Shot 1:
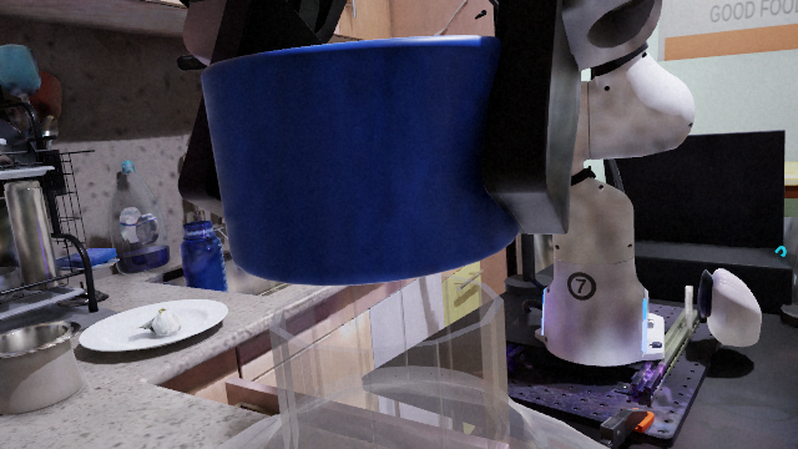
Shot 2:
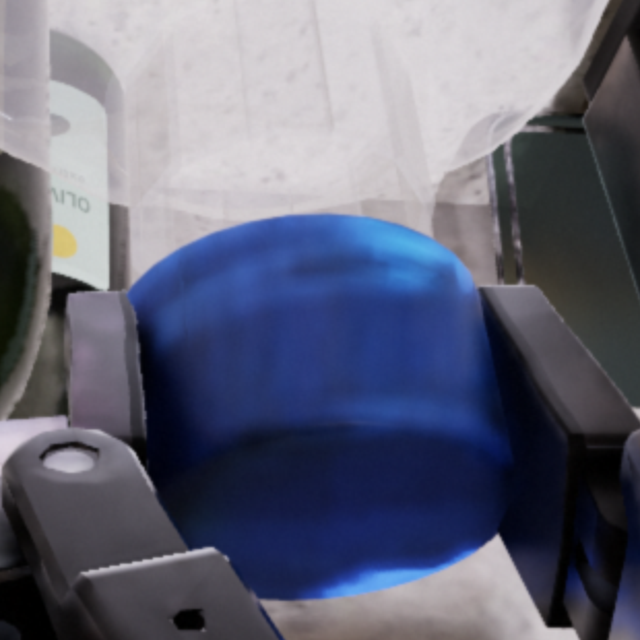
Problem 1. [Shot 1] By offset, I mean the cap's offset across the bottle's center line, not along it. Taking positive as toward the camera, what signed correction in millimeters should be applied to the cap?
-2.4 mm
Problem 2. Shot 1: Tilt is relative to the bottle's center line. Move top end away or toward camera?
away
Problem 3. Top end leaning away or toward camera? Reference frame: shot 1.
toward
